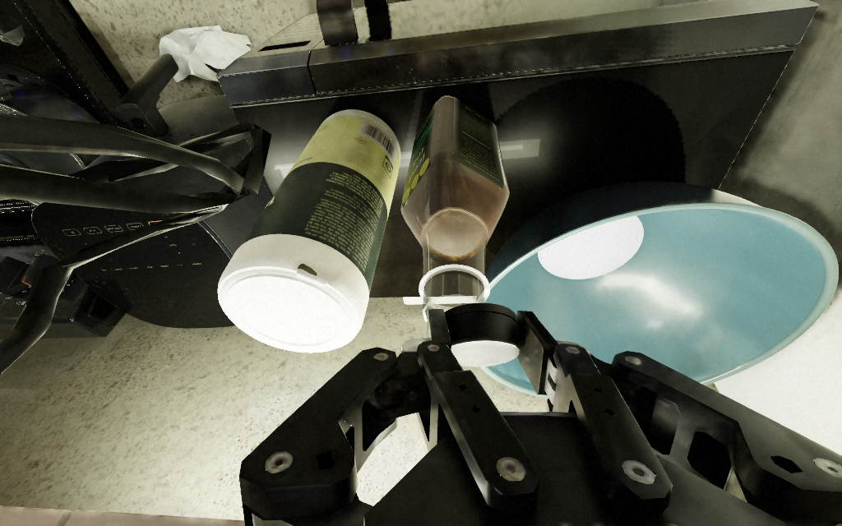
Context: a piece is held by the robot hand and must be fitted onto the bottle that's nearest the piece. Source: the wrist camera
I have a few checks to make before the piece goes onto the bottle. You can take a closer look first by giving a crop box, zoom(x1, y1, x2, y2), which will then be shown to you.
zoom(350, 190, 570, 410)
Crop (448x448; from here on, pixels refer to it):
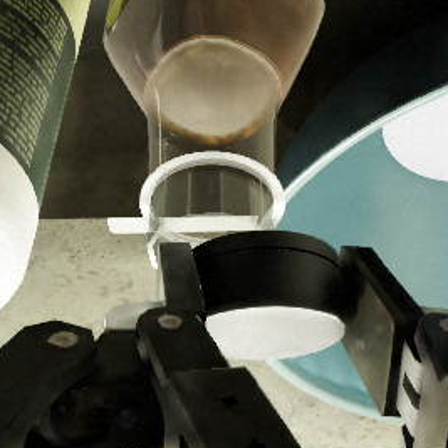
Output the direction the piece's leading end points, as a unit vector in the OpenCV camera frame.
[0.00, -0.82, 0.57]
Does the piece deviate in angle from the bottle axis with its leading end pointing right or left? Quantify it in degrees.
3° left
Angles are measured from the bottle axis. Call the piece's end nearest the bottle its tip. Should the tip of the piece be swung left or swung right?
It should be swung right.
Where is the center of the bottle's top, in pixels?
(211, 253)
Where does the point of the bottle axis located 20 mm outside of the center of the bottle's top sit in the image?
(210, 321)
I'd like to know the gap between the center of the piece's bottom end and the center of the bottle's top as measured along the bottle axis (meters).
0.006
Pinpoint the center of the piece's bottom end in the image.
(257, 264)
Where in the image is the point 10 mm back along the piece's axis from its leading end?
(261, 303)
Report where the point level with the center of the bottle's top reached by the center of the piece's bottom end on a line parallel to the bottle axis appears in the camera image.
(256, 245)
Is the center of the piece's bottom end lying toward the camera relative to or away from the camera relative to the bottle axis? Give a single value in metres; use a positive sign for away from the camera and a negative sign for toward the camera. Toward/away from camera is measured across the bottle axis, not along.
-0.003
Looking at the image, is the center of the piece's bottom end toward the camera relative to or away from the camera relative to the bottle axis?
Toward
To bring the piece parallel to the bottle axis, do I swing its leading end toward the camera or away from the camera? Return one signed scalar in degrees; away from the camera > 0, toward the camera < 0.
+11
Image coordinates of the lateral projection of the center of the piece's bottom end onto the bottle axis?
(210, 272)
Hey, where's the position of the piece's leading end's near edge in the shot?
(260, 227)
